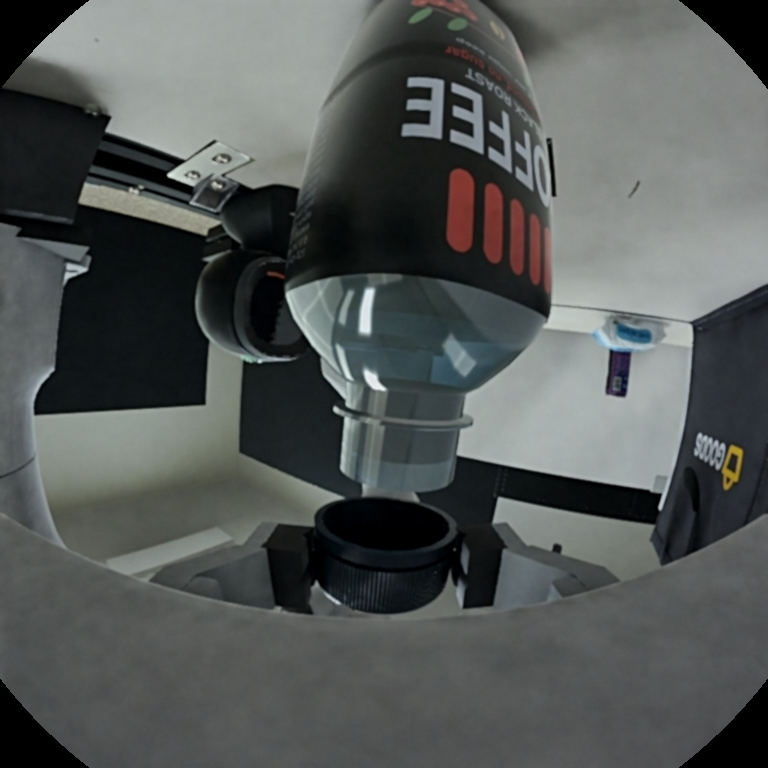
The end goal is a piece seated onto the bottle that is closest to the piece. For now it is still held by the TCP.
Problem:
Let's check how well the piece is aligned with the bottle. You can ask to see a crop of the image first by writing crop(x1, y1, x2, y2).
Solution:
crop(280, 380, 500, 600)
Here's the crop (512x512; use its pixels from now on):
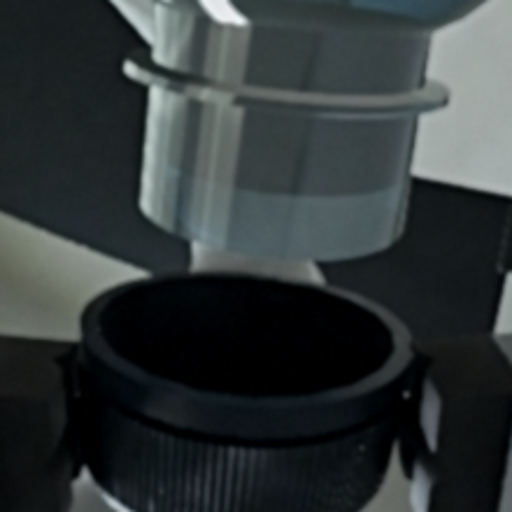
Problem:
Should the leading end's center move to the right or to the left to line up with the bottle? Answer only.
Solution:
Right
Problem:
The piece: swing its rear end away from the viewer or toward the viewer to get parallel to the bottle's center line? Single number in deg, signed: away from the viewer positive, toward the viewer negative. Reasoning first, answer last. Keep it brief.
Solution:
Leading end at (246, 325)
10 mm back along its center line: (240, 397)
If it were straight, that would be at (238, 395)
The difference has a component of 2.8 px toward the viewer
At about 4.31 px/mm, that's 2.8 / 4.31 = 0.6 mm
Its rear end leans asin(0.6 / 10) = 3° that way, so its leading end points away from the viewer
So: 3
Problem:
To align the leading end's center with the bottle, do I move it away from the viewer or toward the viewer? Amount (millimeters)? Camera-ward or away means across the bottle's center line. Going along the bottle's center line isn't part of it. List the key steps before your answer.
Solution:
Leading end at (246, 325), bottle at (272, 209)
Gap along the axis ≈ 11.7 mm
Pushed straight on, it lands at (257, 234)
Its miss has a component of 27.3 px toward the viewer
Scale that way ≈ 2.84 px/mm
Offset = 27.3 / 2.84 = 9.6 mm
So: Away, 9.6 mm
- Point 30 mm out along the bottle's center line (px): (247, 408)
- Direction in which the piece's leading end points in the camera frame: [0.08, -1.00, -0.01]
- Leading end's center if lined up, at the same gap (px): (262, 293)
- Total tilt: 4°
